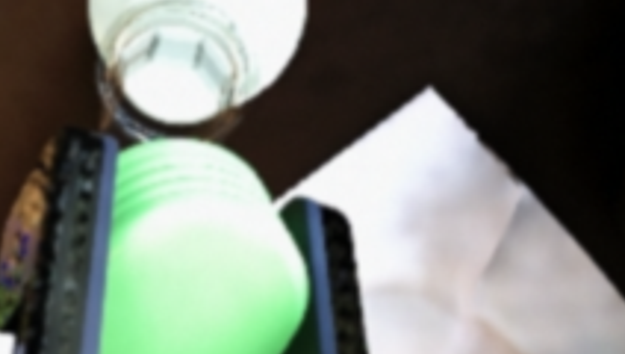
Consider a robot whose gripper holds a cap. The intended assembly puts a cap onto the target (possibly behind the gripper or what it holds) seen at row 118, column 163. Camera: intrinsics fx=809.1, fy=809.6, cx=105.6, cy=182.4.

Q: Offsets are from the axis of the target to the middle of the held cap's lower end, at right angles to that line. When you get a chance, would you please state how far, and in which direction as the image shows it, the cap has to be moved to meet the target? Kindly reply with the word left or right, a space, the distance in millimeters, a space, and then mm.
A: left 4.1 mm
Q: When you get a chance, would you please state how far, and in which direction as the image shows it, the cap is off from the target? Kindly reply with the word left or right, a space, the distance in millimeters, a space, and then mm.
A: right 4.1 mm
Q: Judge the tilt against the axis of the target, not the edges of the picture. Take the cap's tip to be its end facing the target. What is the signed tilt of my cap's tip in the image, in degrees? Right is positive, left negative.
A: -15°
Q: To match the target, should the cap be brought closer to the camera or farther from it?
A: Closer
